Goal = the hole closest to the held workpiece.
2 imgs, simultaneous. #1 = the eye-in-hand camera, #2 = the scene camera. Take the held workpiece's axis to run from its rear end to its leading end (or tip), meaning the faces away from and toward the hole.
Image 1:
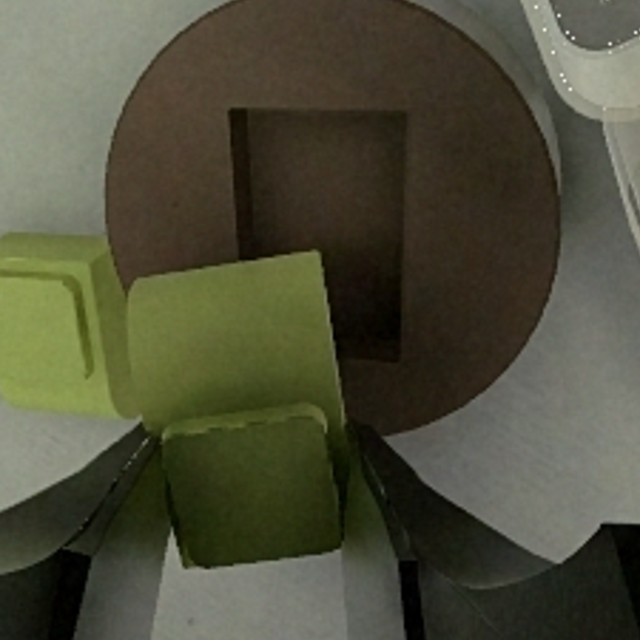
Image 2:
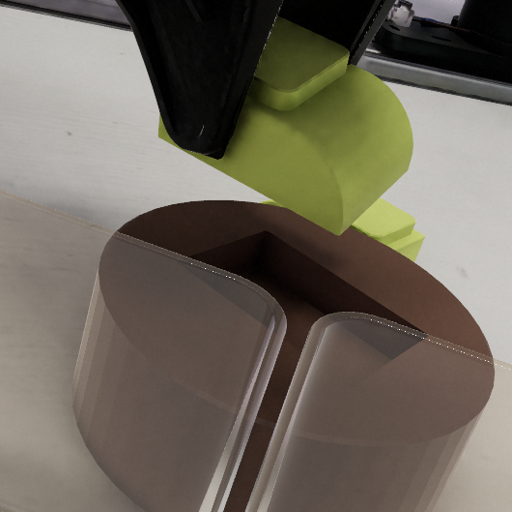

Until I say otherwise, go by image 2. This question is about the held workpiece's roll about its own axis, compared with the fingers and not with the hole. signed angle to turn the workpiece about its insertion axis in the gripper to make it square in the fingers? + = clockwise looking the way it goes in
+11.8°
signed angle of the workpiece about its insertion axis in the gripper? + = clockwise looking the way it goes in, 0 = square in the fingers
-11.8°
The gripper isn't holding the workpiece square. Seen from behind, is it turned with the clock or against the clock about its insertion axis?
It's turned against the clock.
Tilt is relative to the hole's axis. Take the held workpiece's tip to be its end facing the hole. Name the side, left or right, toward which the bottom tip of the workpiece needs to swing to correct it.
left
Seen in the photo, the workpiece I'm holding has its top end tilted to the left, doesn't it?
Yes
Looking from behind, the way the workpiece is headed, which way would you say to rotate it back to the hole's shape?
Clockwise.
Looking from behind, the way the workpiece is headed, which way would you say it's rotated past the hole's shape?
Counterclockwise.
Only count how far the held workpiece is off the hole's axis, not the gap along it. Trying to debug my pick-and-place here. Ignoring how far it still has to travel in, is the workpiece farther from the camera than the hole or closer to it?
Farther
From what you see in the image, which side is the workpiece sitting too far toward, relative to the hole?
The left
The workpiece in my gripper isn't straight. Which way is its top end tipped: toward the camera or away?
Toward the camera.
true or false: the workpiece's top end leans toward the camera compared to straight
true
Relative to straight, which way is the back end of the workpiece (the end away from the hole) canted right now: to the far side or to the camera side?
Camera side
